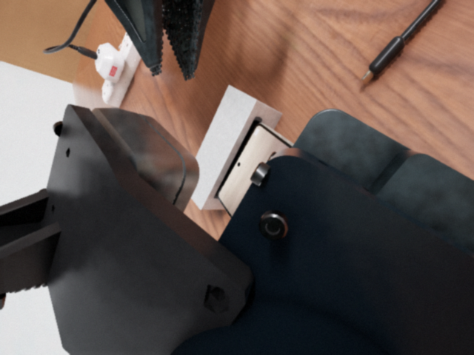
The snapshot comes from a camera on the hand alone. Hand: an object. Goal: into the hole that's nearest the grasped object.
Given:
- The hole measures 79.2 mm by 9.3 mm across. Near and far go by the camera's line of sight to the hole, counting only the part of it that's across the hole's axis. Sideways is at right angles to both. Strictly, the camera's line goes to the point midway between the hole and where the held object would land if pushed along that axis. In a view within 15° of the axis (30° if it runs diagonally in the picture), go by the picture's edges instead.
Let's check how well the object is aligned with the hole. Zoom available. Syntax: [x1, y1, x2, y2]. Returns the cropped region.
[150, 60, 300, 210]
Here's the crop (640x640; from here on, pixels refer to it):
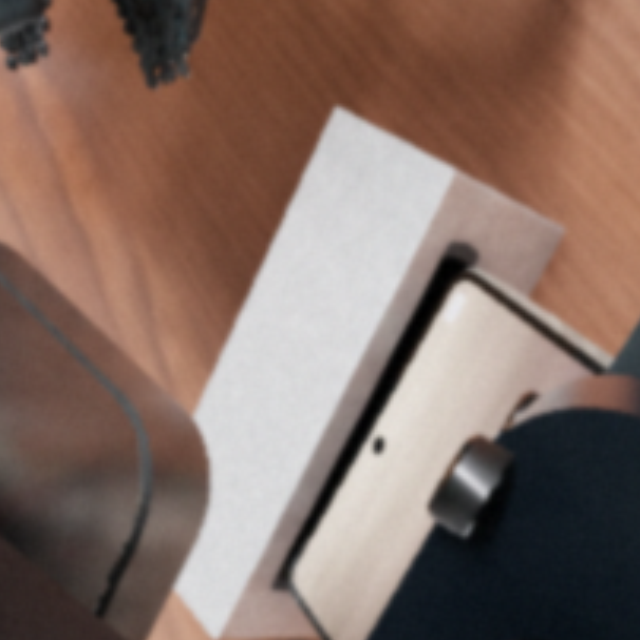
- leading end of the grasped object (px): (379, 432)
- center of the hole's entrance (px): (370, 428)
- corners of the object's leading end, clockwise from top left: (454, 267), (484, 280), (313, 575), (283, 571)
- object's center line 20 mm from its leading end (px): (428, 485)
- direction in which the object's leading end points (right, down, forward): [-0.47, -0.56, 0.69]
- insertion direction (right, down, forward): [-0.58, -0.54, 0.61]
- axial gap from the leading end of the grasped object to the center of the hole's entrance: 7 mm
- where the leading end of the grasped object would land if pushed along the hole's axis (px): (360, 416)

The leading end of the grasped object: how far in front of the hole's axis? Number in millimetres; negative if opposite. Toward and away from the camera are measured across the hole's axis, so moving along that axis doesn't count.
5

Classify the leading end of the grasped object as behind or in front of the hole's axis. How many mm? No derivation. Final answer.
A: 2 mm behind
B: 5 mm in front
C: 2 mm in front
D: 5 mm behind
B

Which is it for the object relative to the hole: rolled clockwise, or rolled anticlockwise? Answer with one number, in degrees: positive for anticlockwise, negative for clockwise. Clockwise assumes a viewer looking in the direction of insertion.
-0.1

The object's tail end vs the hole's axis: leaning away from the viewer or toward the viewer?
toward

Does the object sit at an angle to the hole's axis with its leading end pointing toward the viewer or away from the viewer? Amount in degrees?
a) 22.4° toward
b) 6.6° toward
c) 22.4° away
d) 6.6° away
d

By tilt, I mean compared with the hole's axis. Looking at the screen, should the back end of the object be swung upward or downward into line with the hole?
upward

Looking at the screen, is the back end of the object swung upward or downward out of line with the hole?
downward
